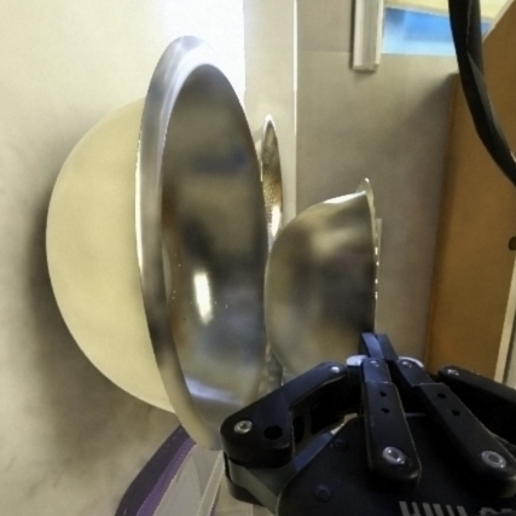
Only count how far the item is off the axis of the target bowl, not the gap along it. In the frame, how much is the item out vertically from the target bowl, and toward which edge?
22 mm, toward the bottom edge
